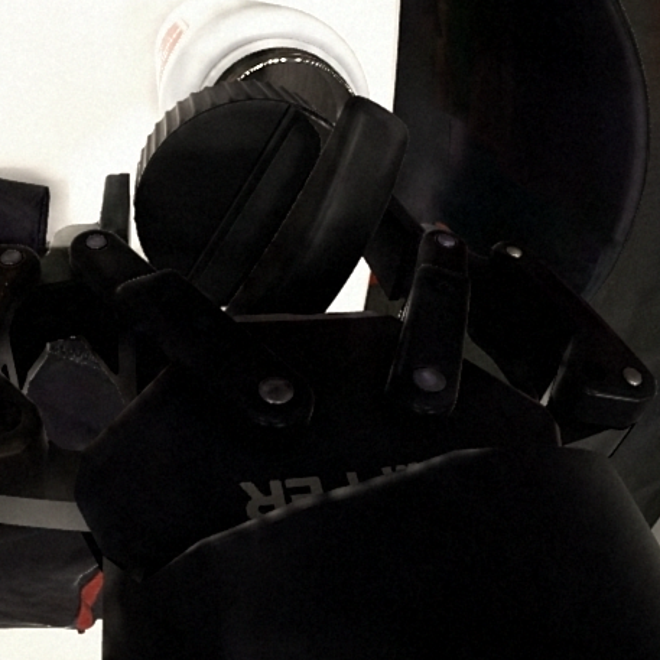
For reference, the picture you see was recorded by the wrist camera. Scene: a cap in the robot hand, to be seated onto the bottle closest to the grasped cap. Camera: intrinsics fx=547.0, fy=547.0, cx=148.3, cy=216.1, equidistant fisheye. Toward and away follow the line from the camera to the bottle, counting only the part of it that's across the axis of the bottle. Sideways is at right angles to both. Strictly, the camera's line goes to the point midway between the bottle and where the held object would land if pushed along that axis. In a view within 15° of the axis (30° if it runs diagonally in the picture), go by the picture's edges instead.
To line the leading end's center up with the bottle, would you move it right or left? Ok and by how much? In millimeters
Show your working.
Leading end at (240, 181), bottle at (289, 136)
Gap along the axis ≈ 18.7 mm
Pushed straight on, it lands at (232, 162)
Its miss has a component of 61.6 px left
Scale that way ≈ 2.79 px/mm
Offset = 61.6 / 2.79 = 22.1 mm
So: 22.1 mm right

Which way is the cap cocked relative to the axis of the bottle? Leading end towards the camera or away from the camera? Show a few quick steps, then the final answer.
Leading end at (240, 181)
50 mm back along its center line: (273, 266)
If it were straight, that would be at (270, 254)
The difference has a component of 12.1 px away from the camera
At about 3.49 px/mm, that's 12.1 / 3.49 = 3.5 mm
Its back end leans asin(3.5 / 50) = 4° that way, so its leading end points towards the camera
So: towards
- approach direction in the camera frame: [0.01, -0.42, 0.91]
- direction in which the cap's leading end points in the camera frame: [-0.02, -0.48, 0.88]
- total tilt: 4°
